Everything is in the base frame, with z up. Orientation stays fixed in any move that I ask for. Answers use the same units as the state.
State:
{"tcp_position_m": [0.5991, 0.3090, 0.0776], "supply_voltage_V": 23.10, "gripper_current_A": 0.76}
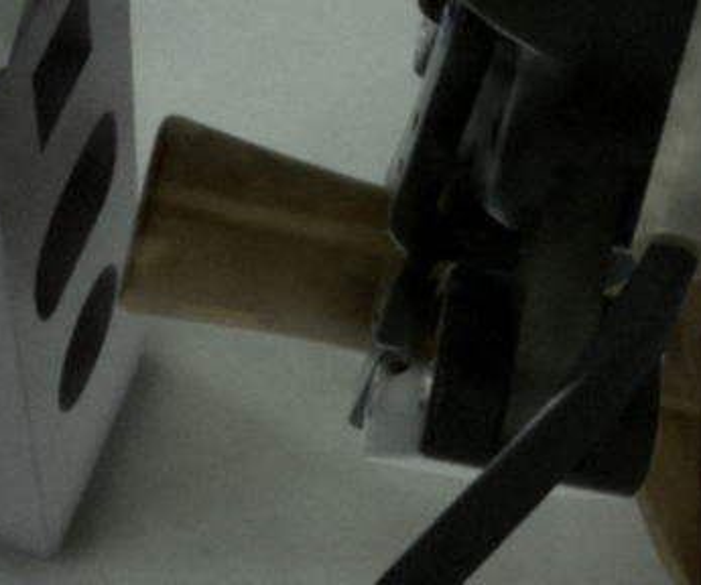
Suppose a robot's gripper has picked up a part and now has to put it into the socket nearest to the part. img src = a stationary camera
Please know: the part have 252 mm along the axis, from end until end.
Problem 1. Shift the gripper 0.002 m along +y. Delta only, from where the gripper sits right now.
[0.0000, 0.0020, 0.0000]

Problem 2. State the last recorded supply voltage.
23.10 V
